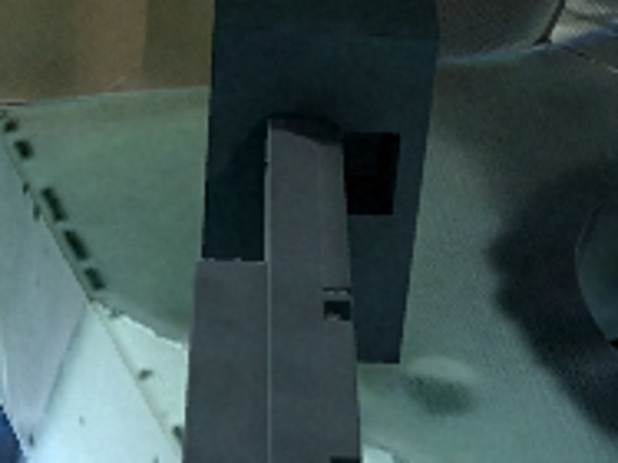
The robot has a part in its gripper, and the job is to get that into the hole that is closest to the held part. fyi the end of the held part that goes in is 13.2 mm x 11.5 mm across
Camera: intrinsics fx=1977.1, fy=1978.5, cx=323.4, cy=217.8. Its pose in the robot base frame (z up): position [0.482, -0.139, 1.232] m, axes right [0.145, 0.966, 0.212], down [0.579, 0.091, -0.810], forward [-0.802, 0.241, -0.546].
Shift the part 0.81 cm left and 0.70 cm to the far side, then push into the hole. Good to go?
No. That move goes the wrong way. Swing the part's back end 3.2° to the far side, pivoting on its leading end. Move the part 0.81 cm right and 0.70 cm to the far side. Then slide it straight in.

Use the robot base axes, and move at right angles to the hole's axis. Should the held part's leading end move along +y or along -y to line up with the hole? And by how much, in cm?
+y, 0.95 cm

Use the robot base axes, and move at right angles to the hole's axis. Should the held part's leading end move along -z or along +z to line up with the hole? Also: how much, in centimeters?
-z, 0.47 cm

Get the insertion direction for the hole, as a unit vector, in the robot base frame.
[-0.99, 0.13, 0.00]

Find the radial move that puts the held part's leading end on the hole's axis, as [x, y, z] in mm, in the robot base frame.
[1.2, 9.5, -4.7]

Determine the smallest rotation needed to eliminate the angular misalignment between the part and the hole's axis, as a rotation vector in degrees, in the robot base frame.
[0, 3, 1]
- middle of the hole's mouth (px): [352, 173]
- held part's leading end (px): [302, 155]
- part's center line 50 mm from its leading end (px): [307, 331]
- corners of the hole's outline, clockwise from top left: [312, 129], [401, 134], [392, 216], [305, 211]
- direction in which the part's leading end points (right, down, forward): [-0.02, -0.52, 0.86]
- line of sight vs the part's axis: 29.3°
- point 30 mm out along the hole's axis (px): [359, 280]
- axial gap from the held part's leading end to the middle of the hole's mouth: 0.47 cm
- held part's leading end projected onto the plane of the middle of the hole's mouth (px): [301, 139]
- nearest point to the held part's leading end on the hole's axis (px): [353, 189]
